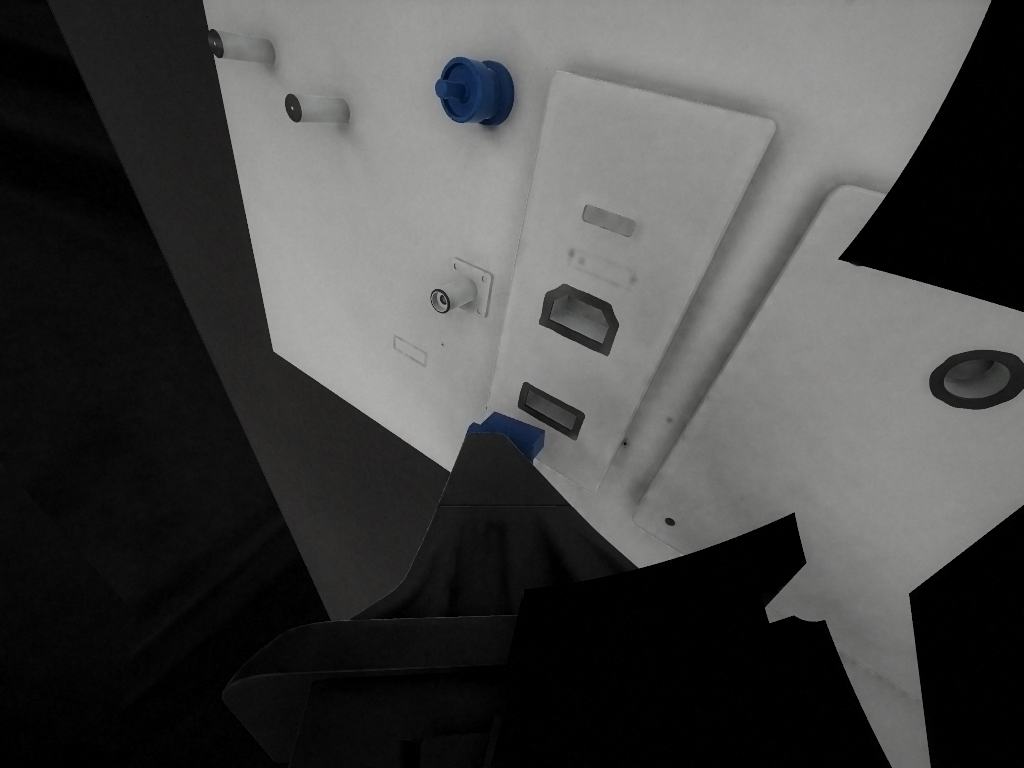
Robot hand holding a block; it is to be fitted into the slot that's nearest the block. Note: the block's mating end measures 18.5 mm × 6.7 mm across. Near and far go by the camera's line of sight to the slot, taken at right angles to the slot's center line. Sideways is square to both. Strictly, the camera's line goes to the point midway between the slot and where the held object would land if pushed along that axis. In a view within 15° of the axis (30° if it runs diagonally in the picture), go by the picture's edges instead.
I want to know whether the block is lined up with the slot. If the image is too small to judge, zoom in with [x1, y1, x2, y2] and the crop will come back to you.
[470, 350, 600, 480]
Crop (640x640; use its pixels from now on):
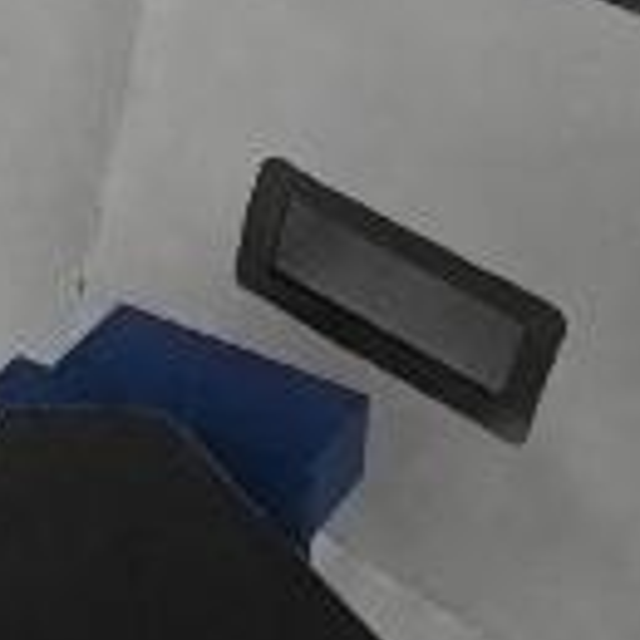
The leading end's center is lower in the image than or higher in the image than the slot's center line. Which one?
Higher
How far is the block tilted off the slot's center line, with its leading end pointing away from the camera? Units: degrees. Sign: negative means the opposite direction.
0
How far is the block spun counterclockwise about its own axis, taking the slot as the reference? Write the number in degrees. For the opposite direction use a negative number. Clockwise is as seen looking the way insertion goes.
11
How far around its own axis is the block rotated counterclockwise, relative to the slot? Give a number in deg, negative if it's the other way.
11
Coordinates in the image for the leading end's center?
(239, 387)
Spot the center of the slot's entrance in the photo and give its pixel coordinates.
(391, 298)
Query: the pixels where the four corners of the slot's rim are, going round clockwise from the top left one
(287, 193), (527, 326), (497, 404), (265, 272)
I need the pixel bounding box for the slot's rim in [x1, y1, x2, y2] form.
[265, 193, 527, 404]
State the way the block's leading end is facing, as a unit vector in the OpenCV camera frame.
[0.51, -0.45, 0.73]
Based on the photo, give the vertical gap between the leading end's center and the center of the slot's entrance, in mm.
16.0
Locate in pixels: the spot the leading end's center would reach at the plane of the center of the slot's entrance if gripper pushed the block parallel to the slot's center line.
(359, 271)
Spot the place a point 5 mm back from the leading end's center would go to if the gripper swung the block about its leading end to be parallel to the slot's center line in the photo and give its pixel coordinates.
(198, 427)
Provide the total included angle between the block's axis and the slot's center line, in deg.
2
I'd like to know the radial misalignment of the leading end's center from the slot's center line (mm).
2.9
